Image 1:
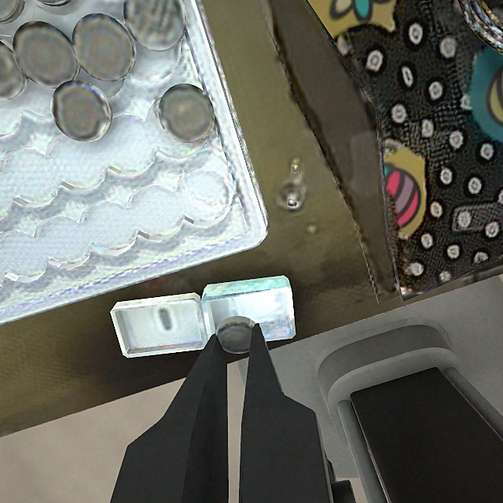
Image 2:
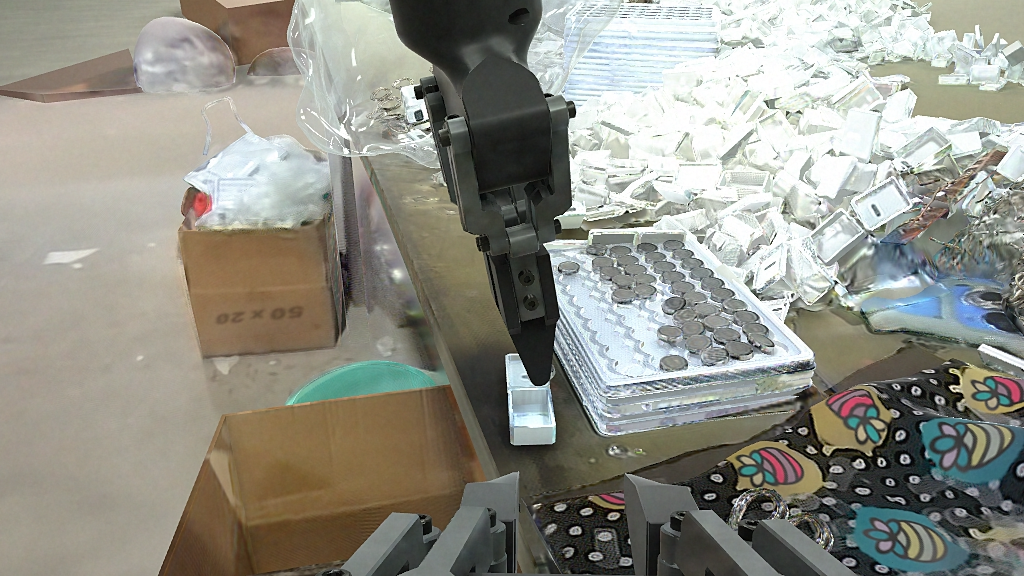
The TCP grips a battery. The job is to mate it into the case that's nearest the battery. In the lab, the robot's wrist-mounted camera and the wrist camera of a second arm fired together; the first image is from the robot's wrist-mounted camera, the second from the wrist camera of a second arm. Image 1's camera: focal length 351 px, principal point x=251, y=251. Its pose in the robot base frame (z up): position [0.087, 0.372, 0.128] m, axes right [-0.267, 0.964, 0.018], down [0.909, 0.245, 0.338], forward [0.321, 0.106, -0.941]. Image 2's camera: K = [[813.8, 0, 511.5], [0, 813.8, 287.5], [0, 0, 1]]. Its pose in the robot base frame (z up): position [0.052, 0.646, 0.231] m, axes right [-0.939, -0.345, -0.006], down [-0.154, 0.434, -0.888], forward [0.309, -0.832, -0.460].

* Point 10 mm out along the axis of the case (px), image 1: x=249, y=336
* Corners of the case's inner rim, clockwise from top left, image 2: x=511, y=390, x=547, y=389, x=552, y=424, x=513, y=426
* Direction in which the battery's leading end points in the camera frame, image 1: [-0.01, -0.52, 0.85]
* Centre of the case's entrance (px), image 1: x=249, y=318
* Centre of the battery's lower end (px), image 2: x=541, y=376
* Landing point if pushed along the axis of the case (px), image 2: x=541, y=402

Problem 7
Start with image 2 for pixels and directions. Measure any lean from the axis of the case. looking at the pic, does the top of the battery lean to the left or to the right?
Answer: left

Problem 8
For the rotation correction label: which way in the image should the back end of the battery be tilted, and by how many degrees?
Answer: Right, 11°
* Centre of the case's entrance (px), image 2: x=531, y=407
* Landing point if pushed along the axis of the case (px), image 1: x=238, y=306

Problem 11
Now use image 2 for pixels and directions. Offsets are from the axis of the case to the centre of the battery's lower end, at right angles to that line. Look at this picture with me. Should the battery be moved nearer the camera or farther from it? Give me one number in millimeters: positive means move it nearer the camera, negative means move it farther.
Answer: +3.0 mm
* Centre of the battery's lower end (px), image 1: x=238, y=330
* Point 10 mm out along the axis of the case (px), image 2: x=531, y=386
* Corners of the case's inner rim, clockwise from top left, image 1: x=205, y=300, x=287, y=290, x=291, y=334, x=213, y=344

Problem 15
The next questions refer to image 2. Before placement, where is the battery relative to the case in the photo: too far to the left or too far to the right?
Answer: It's too far to the right.
